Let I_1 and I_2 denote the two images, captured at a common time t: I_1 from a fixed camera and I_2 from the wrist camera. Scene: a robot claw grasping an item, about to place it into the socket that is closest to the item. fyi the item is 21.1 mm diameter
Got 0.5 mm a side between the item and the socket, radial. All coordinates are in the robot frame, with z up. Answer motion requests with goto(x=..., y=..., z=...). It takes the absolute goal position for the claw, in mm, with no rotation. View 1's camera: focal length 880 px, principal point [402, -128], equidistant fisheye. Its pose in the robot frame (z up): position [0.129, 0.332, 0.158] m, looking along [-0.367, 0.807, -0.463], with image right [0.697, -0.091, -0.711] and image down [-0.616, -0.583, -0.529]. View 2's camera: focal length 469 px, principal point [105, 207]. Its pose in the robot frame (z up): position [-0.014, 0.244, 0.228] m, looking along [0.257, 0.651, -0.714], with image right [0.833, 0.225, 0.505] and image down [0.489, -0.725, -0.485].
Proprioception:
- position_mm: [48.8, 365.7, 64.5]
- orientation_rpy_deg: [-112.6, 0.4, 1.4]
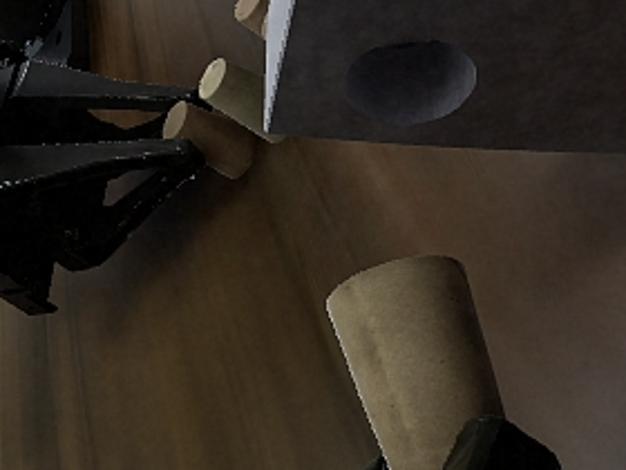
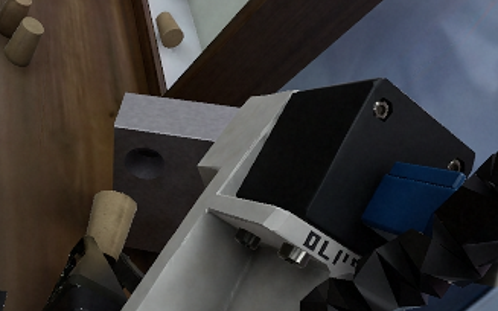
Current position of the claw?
[48.8, 365.7, 64.5]
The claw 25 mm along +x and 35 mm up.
goto(x=73.8, y=365.7, z=99.5)
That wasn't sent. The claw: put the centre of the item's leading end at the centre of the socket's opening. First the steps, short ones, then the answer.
Now at [48.8, 365.7, 64.5]
Move by [9.1, 33.7, 1.5]
x: 48.8 + 9.1 = 57.9
y: 365.7 + 33.7 = 399.4
z: 64.5 + 1.5 = 66.0
Final answer: goto(x=57.9, y=399.4, z=66.0)
